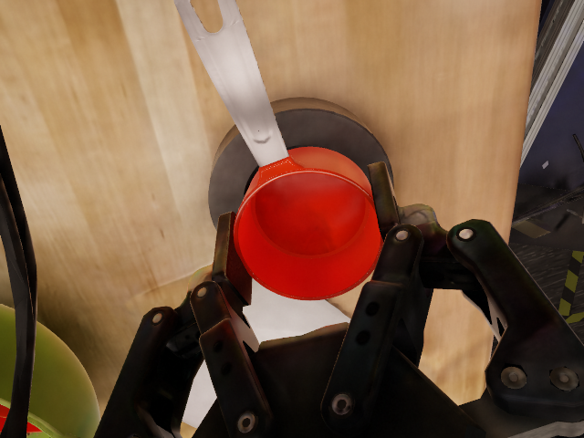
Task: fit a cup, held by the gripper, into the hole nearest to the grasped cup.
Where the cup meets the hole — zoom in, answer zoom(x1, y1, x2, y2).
zoom(170, 30, 440, 300)
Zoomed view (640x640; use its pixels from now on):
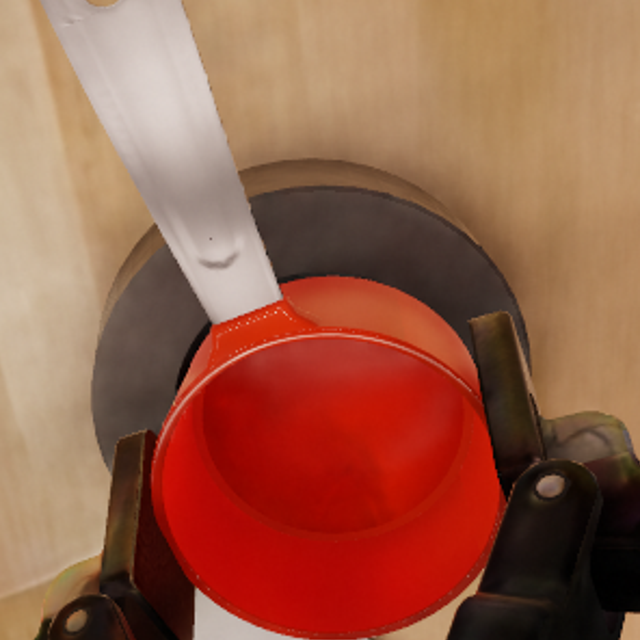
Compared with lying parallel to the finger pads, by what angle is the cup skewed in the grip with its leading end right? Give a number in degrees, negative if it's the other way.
-3
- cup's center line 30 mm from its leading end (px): (329, 492)
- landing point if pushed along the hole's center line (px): (314, 356)
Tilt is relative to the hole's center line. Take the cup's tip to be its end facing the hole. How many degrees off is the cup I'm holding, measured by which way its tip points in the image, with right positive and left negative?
8°
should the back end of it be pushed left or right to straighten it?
right
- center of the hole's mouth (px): (315, 405)
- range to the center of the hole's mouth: 23.6 cm
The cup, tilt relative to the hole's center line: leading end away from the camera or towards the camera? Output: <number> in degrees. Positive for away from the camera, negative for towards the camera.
+5
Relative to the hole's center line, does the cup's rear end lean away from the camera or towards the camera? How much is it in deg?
towards, 5 degrees
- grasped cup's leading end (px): (332, 418)
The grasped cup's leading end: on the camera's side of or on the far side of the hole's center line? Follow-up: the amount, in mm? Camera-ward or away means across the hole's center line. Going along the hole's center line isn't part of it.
camera's side, 12.1 mm
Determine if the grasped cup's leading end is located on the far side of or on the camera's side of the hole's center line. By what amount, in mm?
camera's side, 12.1 mm
